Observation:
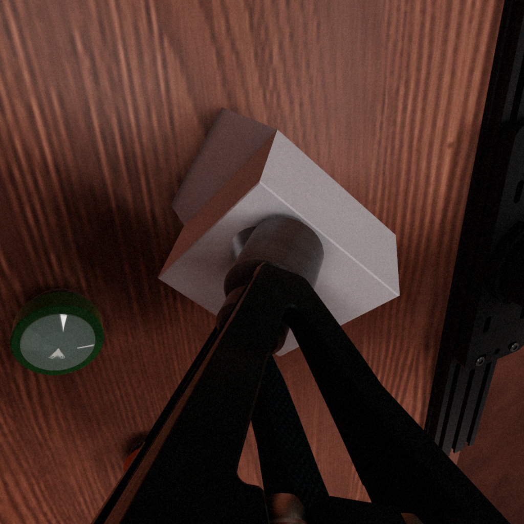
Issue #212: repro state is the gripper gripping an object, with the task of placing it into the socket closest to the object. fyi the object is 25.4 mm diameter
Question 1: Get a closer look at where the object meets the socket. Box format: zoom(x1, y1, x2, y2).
zoom(230, 110, 440, 320)
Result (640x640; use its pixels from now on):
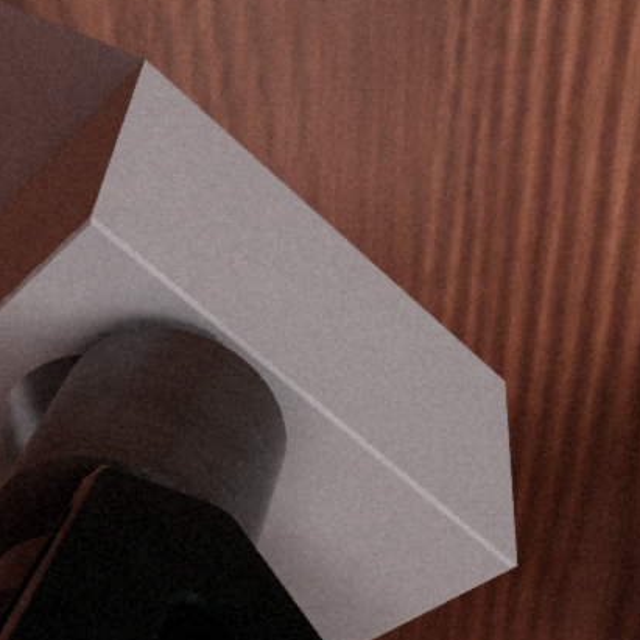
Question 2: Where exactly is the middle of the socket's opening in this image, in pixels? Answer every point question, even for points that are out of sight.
(110, 442)
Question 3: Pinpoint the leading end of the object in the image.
(172, 427)
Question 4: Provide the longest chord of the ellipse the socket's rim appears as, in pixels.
225
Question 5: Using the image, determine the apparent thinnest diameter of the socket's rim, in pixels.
162
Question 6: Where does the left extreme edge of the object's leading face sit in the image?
(63, 392)
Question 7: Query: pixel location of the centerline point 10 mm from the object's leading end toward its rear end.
(149, 478)
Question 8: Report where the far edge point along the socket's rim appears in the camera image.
(94, 517)
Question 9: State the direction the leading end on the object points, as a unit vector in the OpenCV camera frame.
[0.28, -0.55, 0.78]
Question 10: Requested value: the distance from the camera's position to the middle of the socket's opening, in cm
15.1 cm
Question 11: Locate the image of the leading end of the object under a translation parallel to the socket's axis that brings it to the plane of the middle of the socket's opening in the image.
(179, 393)
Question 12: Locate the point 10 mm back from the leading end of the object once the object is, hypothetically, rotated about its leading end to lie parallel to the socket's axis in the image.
(158, 490)
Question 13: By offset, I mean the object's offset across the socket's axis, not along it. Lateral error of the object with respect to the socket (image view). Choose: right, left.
Right
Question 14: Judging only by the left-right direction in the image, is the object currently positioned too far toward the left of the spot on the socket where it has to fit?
No
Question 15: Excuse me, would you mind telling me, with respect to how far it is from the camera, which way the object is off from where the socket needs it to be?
Too near the camera
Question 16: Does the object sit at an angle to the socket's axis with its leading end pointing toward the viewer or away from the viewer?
away
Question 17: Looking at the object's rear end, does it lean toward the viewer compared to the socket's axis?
yes
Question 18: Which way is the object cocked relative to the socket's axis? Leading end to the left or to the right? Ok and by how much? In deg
7° right
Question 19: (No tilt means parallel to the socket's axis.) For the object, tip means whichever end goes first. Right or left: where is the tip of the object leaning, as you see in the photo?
right
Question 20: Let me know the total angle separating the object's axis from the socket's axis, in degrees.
10
